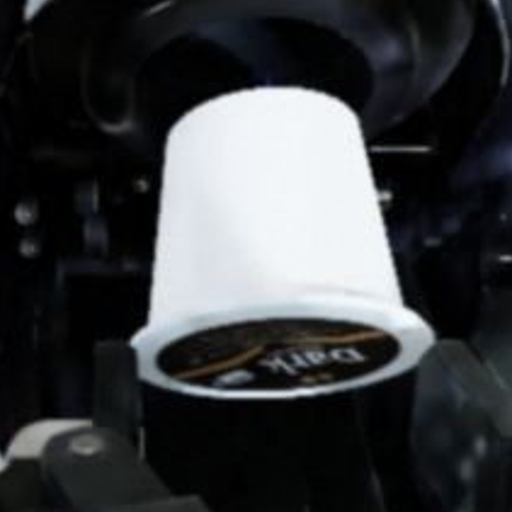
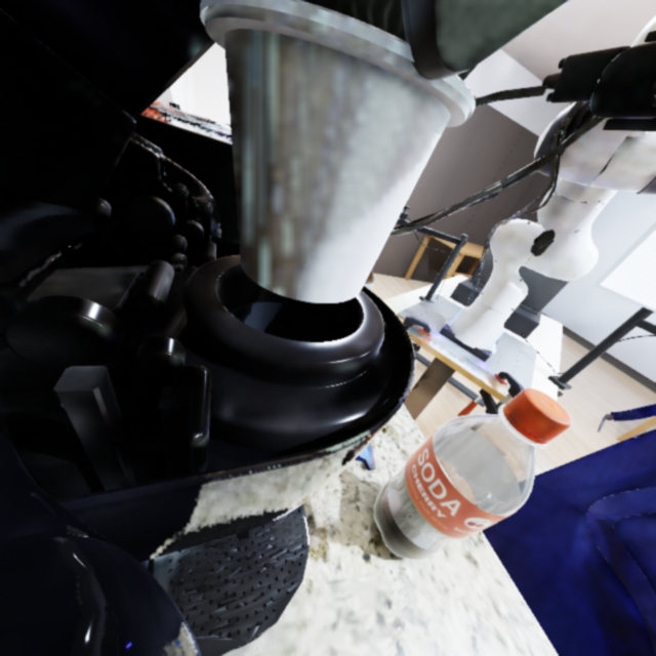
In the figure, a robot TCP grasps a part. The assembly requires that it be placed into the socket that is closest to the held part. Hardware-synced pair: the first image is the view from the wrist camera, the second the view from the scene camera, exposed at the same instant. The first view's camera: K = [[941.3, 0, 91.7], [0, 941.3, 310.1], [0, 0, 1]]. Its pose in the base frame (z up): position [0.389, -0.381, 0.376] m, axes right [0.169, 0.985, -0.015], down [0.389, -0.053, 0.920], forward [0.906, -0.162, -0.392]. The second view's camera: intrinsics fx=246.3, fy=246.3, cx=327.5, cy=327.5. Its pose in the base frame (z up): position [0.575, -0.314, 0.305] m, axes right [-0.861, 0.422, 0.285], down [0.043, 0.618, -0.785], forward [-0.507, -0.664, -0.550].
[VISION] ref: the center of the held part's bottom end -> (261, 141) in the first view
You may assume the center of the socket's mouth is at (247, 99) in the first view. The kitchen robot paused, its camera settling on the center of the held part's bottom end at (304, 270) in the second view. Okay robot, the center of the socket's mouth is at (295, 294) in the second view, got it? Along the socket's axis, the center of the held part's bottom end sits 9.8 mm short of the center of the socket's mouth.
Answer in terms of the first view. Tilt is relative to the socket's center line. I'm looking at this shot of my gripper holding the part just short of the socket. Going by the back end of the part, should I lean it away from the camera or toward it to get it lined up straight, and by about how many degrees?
Toward the camera, 3°

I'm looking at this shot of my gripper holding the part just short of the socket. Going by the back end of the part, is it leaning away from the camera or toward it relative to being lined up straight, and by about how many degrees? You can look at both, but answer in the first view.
Away from the camera, 3°

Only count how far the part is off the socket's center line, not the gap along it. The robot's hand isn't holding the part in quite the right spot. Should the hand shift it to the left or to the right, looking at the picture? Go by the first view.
It should shift it to the left.

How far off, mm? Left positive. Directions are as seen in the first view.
-2 mm

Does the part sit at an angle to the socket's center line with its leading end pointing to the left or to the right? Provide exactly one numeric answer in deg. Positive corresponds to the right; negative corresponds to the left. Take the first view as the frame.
0
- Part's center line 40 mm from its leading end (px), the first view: (275, 341)
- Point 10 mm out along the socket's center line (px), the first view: (249, 143)
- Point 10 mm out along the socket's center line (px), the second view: (302, 266)
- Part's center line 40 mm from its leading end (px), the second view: (341, 93)
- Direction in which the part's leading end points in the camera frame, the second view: [-0.25, 0.78, 0.58]
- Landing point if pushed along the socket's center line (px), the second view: (297, 298)
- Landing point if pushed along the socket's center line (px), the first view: (258, 98)

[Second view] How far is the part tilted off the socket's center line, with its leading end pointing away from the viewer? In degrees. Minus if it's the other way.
1
